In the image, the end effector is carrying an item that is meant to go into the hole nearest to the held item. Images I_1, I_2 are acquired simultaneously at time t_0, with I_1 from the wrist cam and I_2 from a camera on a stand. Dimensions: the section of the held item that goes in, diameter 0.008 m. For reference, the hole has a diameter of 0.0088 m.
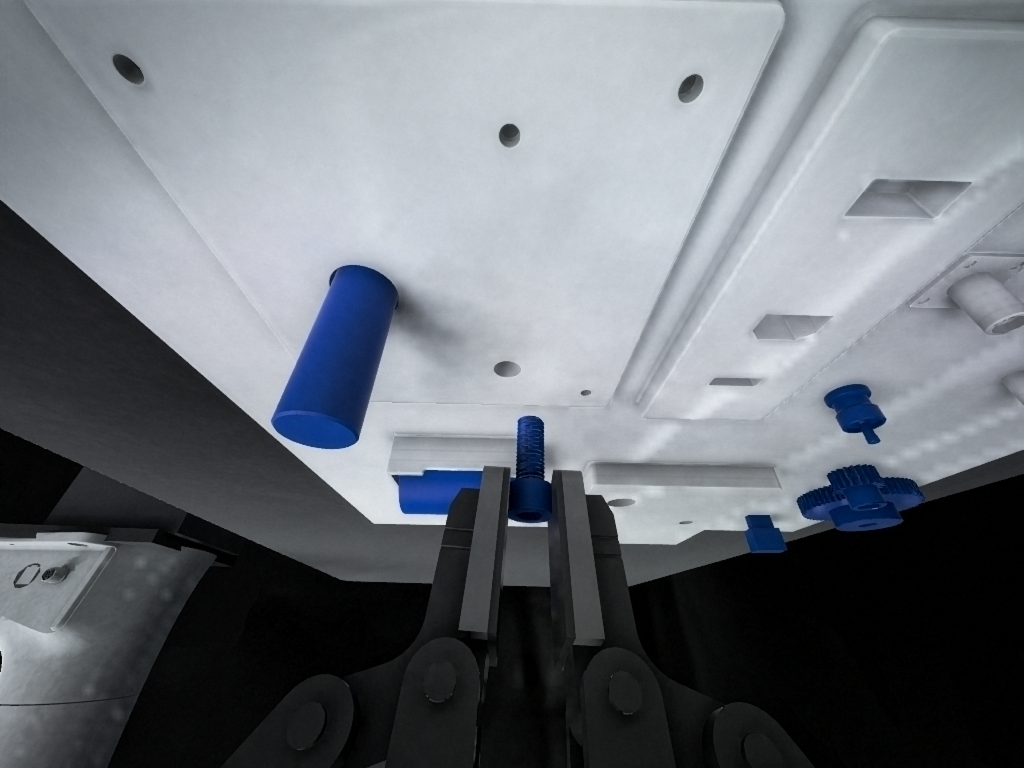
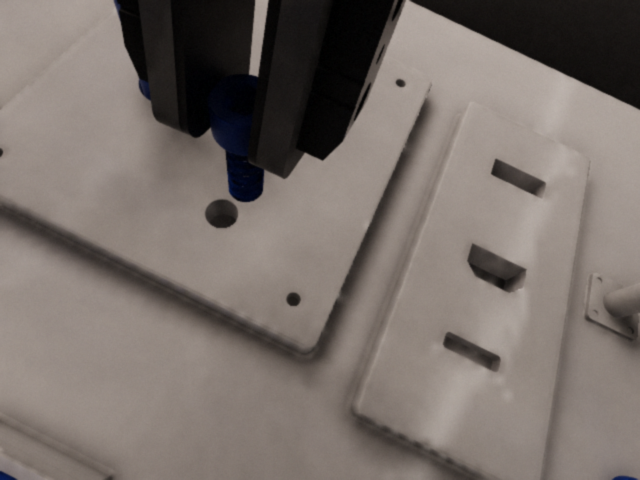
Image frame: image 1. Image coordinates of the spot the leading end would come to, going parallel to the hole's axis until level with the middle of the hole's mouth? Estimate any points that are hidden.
(529, 369)

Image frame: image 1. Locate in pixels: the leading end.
(530, 422)

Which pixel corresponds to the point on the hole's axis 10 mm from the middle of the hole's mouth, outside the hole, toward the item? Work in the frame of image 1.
(506, 394)

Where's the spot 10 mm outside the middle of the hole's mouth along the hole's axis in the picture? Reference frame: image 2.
(219, 196)

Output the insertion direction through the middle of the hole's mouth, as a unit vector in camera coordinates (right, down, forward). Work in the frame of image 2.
[-0.17, 0.39, 0.91]

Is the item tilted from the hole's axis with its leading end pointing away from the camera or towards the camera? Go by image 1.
away

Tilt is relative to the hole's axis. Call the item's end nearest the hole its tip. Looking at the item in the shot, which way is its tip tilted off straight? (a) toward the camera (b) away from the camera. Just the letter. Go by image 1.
b

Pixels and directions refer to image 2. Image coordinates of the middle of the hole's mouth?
(221, 213)

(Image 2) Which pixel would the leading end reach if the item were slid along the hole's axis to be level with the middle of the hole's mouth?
(246, 224)

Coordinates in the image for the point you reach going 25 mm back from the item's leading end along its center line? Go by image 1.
(529, 503)

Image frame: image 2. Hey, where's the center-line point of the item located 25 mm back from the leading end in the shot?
(245, 112)

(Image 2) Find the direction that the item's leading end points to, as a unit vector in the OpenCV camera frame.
[-0.16, 0.43, 0.89]

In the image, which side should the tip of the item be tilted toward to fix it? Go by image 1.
Left

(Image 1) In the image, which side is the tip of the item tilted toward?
Right

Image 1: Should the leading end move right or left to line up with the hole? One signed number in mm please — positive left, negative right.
7.5

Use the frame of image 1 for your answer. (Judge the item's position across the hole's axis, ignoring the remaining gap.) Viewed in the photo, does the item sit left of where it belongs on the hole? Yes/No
No

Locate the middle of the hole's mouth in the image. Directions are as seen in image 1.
(507, 369)

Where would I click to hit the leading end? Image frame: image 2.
(246, 188)
